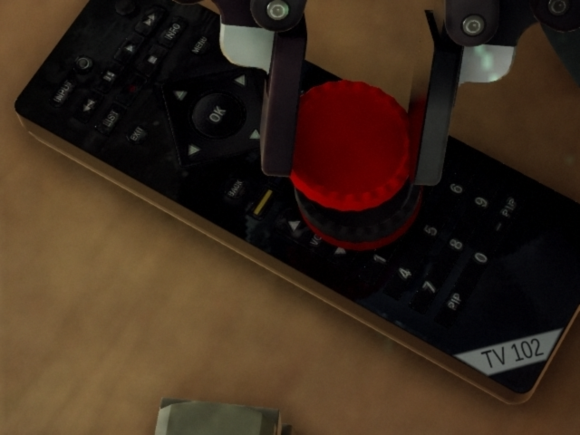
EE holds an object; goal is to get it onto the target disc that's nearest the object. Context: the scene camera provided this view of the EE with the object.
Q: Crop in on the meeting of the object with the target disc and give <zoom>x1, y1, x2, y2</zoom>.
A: <zoom>220, 30, 530, 340</zoom>
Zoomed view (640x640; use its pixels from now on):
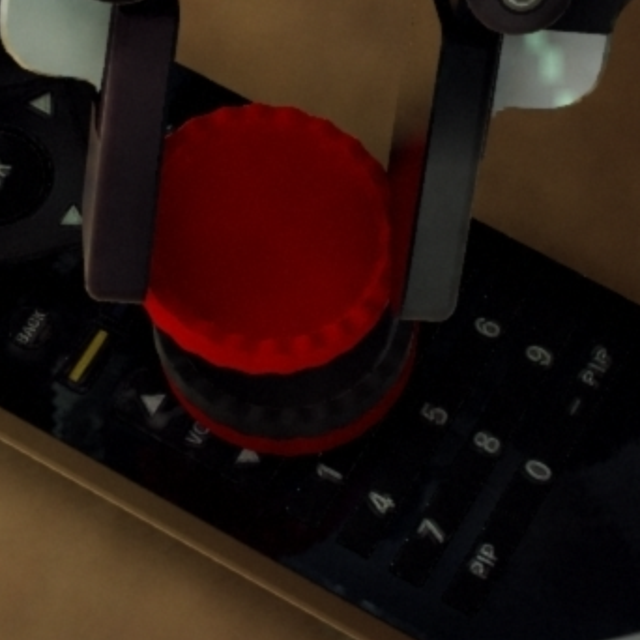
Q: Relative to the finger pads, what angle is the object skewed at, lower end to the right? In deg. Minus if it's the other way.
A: 0
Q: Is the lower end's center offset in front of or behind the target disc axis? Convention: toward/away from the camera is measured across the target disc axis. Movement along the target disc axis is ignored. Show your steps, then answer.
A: Lower end at (260, 249), target disc at (283, 300)
Gap along the axis ≈ 17.5 mm
Pushed straight on, it lands at (258, 307)
Its miss has a component of 8.2 px toward the viewer
Scale that way ≈ 7.36 px/mm
Offset = 8.2 / 7.36 = 1.1 mm
=> In front
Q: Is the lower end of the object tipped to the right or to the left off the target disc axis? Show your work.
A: Lower end at (260, 249)
10 mm back along its center line: (272, 213)
If it were straight, that would be at (261, 213)
The difference has a component of 10.8 px to the right
At about 8.59 px/mm, that's 10.8 / 8.59 = 1.3 mm
Its upper end leans asin(1.3 / 10) = 7° that way, so its lower end points to the left
=> Left
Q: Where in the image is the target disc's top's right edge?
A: (417, 305)
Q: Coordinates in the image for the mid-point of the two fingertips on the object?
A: (263, 275)
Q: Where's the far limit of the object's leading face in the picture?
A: (265, 126)
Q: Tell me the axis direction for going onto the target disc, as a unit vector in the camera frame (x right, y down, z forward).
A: [0.02, 0.37, 0.93]
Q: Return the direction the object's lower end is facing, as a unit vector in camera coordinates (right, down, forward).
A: [-0.10, 0.38, 0.92]
